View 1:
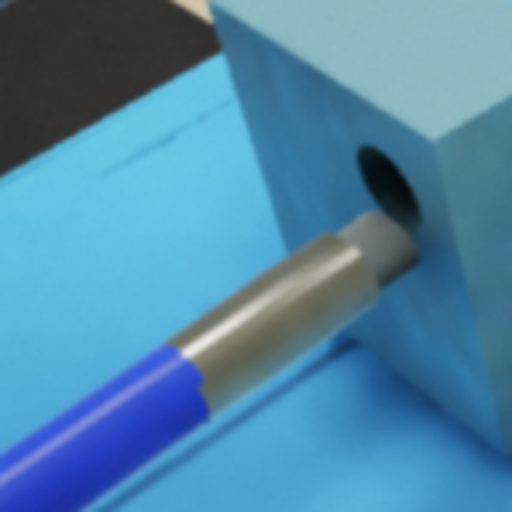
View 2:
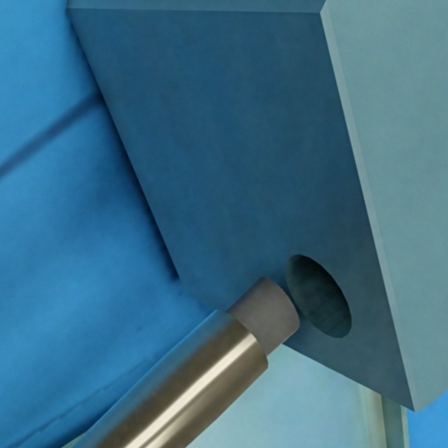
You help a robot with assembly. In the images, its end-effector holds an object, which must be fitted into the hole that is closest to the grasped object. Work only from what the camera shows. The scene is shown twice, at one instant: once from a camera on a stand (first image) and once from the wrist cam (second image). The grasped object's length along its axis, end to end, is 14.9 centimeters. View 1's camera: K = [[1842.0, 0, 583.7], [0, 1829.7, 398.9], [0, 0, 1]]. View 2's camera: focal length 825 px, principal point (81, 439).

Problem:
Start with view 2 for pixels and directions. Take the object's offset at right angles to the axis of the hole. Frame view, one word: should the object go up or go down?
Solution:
down

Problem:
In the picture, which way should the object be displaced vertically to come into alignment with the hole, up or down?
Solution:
Down

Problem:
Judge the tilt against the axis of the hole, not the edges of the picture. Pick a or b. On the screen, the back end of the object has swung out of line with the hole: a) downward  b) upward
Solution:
a

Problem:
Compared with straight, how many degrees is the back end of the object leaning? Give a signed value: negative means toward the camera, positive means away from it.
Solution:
+3°

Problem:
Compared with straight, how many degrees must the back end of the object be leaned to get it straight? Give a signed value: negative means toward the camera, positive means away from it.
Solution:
-3°

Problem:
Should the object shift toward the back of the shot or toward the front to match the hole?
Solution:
Toward the front
